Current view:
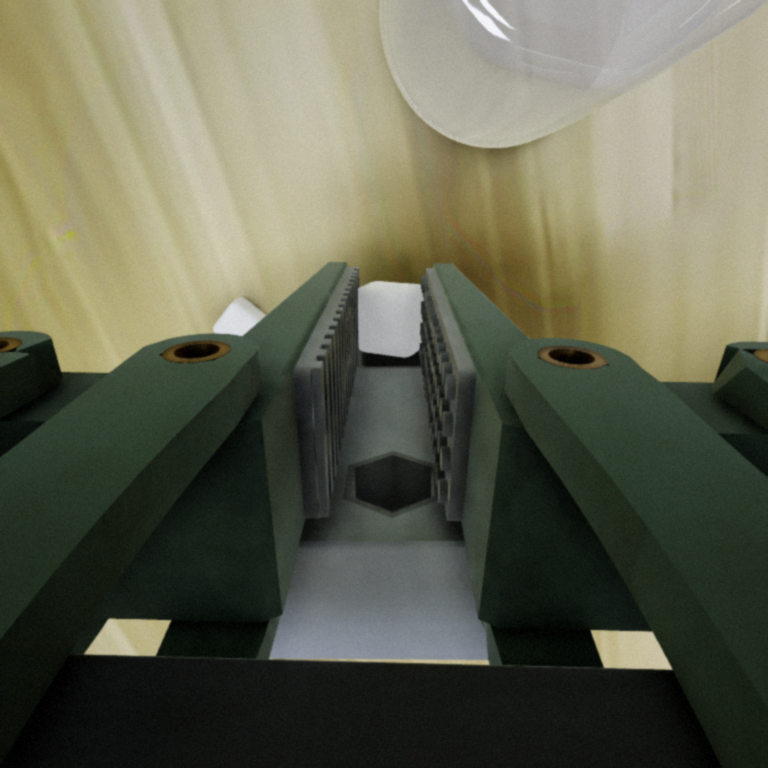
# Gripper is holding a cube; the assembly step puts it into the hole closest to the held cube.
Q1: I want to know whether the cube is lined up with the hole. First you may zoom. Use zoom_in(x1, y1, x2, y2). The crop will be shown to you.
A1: zoom_in(330, 280, 470, 420)
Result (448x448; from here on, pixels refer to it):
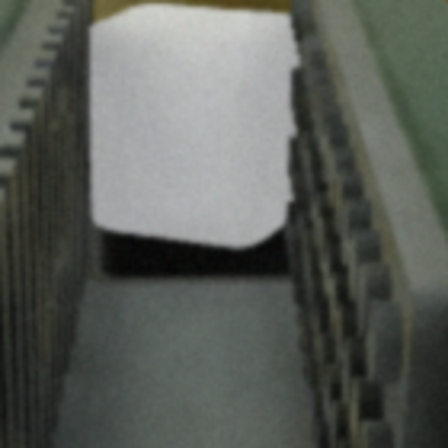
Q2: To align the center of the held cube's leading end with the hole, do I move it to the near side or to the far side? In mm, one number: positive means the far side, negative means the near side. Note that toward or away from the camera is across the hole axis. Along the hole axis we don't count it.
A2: 3.2
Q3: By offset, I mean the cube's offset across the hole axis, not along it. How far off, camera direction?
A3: 3.2 mm too close to the camera.
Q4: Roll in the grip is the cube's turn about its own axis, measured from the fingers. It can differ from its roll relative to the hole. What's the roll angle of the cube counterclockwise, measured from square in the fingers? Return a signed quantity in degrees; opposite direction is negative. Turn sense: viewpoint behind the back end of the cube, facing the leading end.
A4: -24
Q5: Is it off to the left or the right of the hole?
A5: left
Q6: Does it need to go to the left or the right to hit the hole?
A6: right
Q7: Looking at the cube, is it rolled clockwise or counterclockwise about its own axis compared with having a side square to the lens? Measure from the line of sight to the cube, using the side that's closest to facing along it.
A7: Clockwise
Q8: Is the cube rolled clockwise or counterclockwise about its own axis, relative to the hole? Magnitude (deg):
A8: 24 deg clockwise
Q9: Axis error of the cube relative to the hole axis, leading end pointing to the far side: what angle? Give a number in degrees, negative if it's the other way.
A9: 0
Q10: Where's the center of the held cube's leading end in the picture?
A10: [197, 221]
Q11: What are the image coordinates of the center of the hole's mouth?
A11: [206, 241]
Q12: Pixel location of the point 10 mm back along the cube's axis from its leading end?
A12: [193, 99]
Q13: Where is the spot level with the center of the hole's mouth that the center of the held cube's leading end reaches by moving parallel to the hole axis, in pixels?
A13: [198, 256]
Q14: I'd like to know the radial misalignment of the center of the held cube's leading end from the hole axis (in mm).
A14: 3.3
